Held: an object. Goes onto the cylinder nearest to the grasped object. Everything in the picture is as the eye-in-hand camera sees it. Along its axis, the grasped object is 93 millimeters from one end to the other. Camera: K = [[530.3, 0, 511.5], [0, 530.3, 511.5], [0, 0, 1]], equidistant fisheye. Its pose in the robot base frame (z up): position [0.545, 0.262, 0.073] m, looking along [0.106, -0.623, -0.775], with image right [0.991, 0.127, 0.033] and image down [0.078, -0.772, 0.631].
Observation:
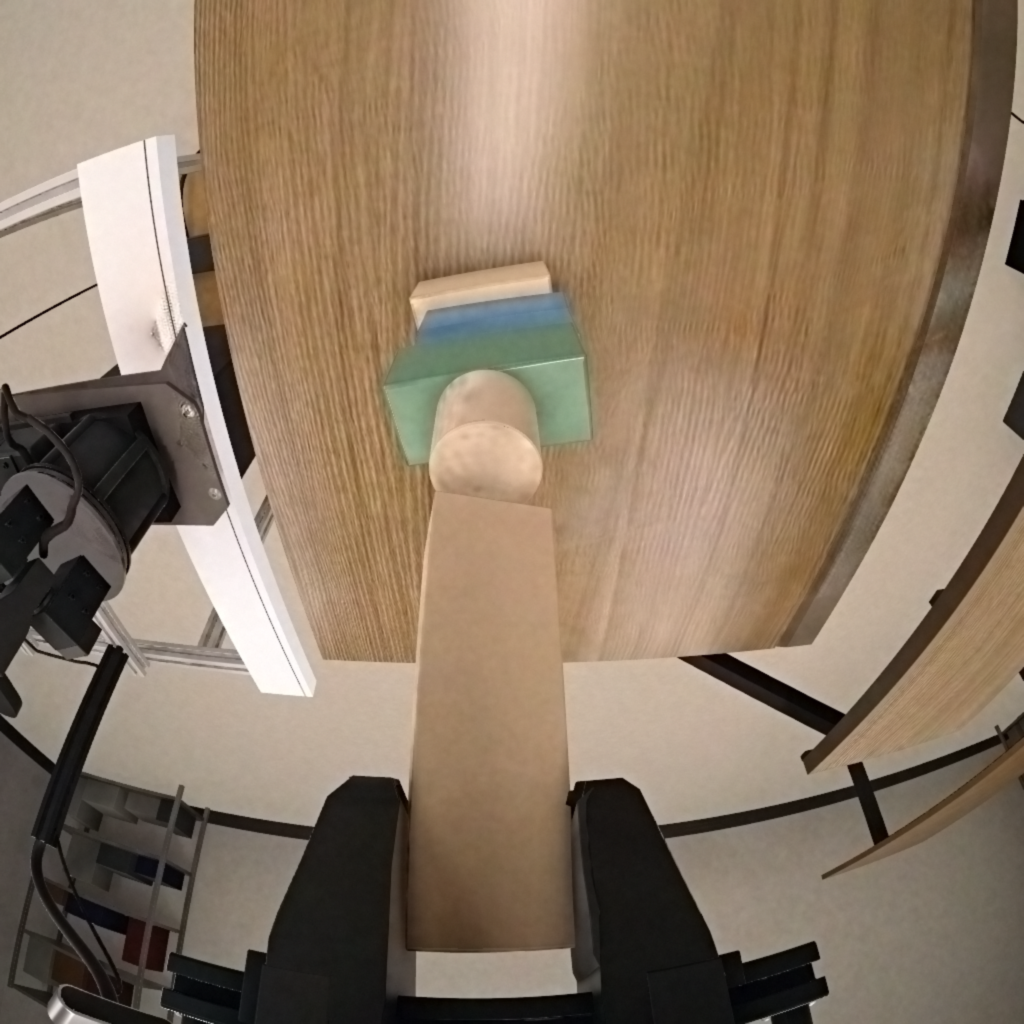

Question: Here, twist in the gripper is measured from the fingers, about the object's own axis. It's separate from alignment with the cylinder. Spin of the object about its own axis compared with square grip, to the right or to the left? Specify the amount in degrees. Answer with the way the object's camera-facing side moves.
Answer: 13° right
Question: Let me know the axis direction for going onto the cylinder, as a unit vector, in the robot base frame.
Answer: [0.00, 0.00, -1.00]
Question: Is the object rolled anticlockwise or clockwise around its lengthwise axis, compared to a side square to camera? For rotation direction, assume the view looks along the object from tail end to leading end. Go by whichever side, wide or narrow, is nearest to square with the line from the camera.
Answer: Clockwise
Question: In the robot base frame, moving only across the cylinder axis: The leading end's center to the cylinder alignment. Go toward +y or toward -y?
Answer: +y
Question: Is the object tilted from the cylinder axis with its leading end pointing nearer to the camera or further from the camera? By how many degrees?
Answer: 6° nearer
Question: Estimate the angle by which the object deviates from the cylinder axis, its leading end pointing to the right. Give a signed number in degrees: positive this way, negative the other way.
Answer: 0
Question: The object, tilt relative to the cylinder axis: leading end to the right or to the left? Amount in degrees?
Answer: 0°
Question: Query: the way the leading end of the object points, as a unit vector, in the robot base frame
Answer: [-0.02, 0.10, -0.99]
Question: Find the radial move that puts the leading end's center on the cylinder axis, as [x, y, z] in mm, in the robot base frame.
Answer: [-0.8, 6.6, 0.0]
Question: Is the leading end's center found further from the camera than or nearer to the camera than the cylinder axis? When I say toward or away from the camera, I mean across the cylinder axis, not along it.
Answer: Further
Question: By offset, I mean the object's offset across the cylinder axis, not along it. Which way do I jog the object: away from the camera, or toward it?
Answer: toward
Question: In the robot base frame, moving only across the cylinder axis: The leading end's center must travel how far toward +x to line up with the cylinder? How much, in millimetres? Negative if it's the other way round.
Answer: -0.8
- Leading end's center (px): [486, 525]
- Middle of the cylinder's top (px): [485, 472]
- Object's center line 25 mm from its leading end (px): [486, 612]
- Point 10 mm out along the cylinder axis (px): [485, 497]
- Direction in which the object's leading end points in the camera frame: [-0.04, -0.71, 0.70]
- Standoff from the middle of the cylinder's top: 12.8 mm
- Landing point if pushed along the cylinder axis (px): [486, 493]
